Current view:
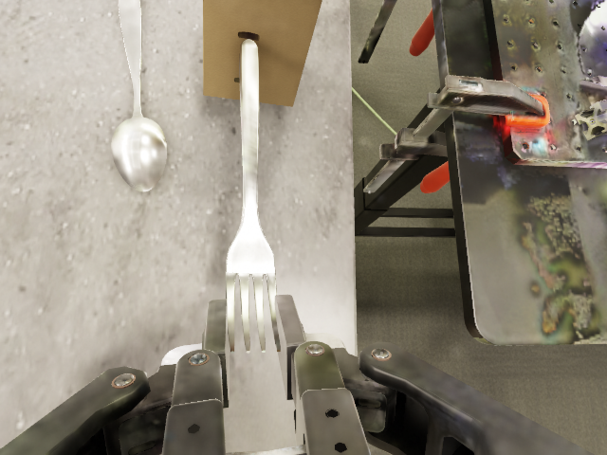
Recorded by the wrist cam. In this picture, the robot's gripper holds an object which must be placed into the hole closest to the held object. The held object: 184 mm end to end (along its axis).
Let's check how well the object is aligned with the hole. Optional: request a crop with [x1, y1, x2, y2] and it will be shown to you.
[190, 0, 290, 100]
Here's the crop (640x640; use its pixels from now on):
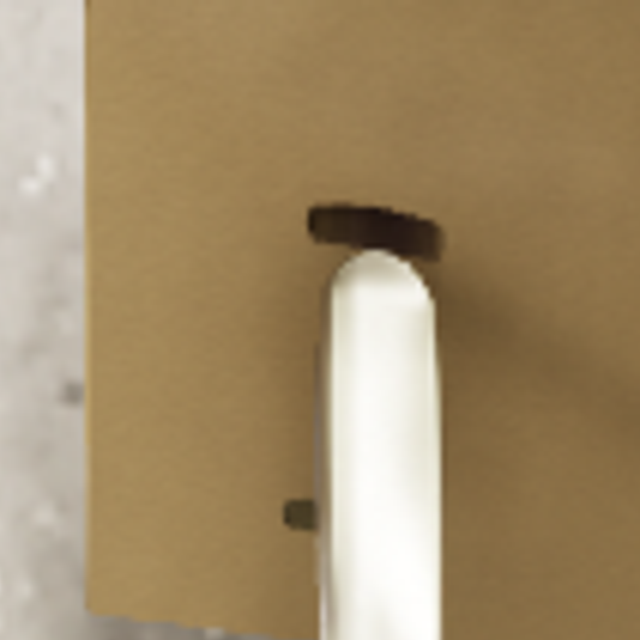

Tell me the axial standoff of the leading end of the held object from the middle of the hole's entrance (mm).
2.4

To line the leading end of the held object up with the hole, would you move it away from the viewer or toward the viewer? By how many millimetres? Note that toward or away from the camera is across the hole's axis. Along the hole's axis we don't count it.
1.5 mm toward

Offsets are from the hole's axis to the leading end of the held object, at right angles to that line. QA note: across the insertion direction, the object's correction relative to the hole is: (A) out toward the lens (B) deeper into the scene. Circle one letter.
A

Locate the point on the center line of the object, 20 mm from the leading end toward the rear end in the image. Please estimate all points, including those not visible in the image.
(380, 408)

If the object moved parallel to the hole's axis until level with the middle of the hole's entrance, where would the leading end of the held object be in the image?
(379, 244)

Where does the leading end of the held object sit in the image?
(379, 261)

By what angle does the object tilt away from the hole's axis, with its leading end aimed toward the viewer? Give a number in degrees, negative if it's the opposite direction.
-1

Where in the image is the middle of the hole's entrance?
(377, 229)
